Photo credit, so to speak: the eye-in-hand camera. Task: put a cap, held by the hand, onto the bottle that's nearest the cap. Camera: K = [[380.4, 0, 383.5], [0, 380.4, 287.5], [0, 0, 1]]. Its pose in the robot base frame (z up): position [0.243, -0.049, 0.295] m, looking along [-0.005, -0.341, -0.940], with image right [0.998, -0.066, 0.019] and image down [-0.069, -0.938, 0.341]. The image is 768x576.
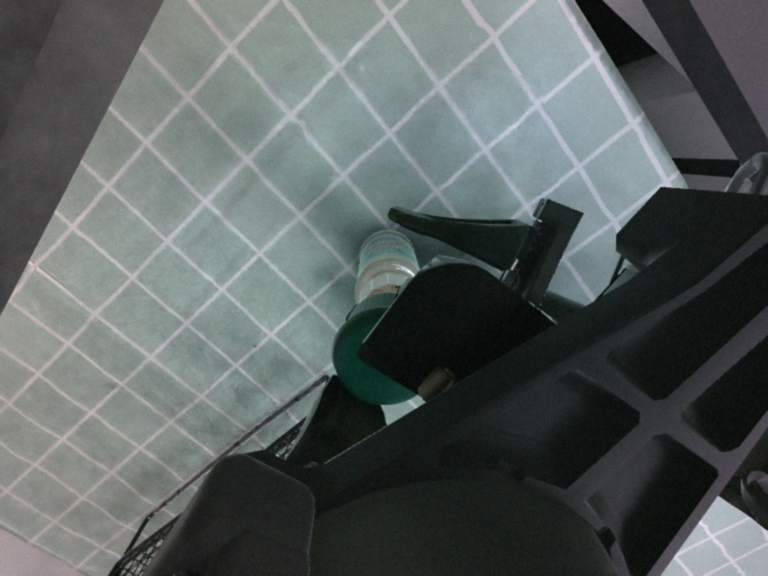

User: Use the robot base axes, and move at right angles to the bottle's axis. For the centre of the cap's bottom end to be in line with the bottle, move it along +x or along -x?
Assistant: +x
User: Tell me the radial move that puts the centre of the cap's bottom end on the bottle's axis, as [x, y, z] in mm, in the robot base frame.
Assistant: [2.1, -2.0, 0.0]
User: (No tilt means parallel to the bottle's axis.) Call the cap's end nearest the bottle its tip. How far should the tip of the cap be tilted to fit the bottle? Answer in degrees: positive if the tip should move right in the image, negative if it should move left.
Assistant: -4°
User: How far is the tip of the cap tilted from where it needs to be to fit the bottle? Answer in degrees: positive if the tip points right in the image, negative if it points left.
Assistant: +4°
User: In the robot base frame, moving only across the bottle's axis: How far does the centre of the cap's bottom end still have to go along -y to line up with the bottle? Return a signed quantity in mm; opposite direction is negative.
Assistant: 2.0
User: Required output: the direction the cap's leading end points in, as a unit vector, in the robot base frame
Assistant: [0.07, -0.03, -1.00]
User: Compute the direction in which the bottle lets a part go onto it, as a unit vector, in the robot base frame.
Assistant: [0.00, 0.00, -1.00]
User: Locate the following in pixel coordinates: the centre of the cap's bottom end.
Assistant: (388, 332)
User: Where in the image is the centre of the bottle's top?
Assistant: (391, 314)
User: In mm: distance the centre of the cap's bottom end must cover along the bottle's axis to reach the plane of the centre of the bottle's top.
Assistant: 21.2 mm
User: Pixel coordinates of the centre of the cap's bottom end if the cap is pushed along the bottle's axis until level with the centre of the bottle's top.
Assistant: (387, 310)
